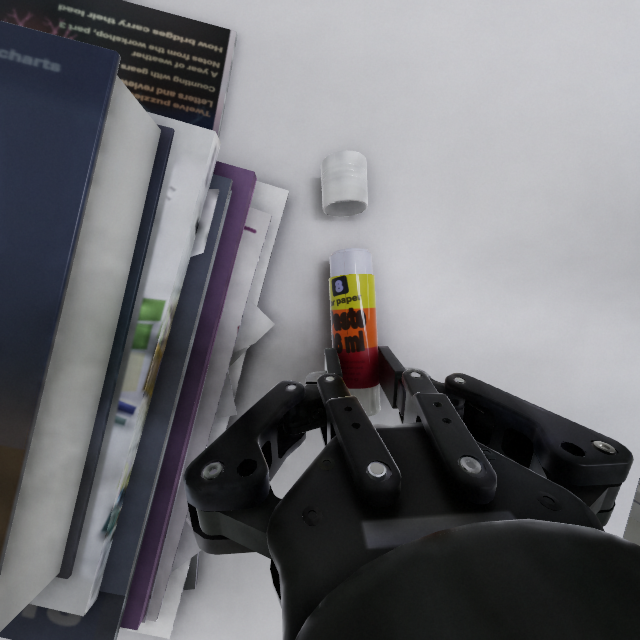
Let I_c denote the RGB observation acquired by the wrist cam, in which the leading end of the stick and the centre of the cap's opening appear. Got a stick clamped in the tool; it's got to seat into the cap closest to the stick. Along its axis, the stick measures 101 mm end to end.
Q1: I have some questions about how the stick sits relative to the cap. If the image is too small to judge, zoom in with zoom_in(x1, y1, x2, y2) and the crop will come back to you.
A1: zoom_in(180, 120, 480, 420)
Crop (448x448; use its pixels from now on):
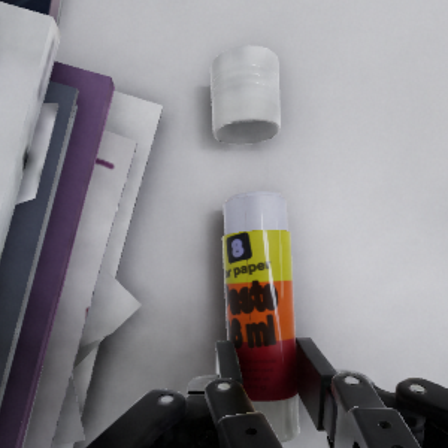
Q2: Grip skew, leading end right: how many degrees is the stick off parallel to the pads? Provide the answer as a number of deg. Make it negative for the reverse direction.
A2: -1
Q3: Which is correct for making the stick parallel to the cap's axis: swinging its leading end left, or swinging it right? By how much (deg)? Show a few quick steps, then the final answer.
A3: Leading end at (254, 197)
50 mm back along its center line: (259, 313)
If it were straight, that would be at (258, 313)
The difference has a component of 1.3 px right
At about 2.33 px/mm, that's 1.3 / 2.33 = 0.6 mm
Its rear end leans asin(0.6 / 50) = 1° that way, so its leading end points left
Answer: right, 1 degree
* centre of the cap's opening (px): (246, 133)
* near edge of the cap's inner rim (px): (245, 120)
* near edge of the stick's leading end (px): (254, 190)
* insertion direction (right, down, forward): [-0.04, -1.00, -0.03]
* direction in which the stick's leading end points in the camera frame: [-0.05, -1.00, -0.02]
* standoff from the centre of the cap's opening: 28.3 mm
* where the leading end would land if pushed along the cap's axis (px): (251, 130)
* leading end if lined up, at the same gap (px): (249, 199)
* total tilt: 1 degree
